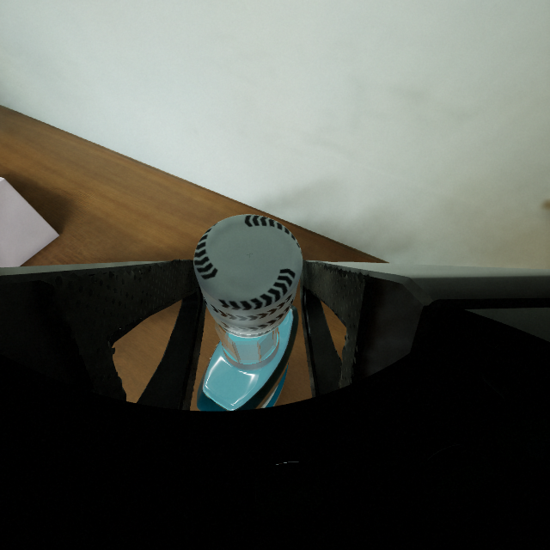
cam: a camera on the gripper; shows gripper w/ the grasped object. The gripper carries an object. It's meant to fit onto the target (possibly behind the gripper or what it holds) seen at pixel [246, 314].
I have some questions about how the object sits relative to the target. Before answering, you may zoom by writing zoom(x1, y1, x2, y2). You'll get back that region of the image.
zoom(170, 200, 370, 400)
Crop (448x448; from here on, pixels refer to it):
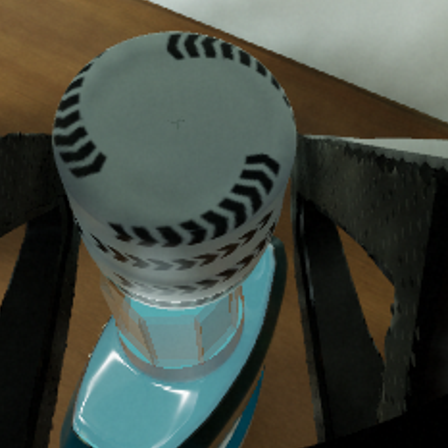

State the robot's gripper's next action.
Swing the object's upper end 9.0 degrees away from the camera, pivoting on its leading end. Shift the object 2 mm left and 5 mm toward the camera. Then guide it straight on.

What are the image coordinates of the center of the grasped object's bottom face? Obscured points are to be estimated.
[179, 220]

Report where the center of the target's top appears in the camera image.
[170, 257]

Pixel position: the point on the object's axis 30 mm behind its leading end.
[177, 136]

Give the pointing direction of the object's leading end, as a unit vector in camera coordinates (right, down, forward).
[-0.08, 0.45, 0.89]

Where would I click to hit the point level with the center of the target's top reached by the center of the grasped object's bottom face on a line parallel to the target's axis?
[180, 230]

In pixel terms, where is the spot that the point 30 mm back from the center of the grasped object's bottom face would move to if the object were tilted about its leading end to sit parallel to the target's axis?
[165, 109]
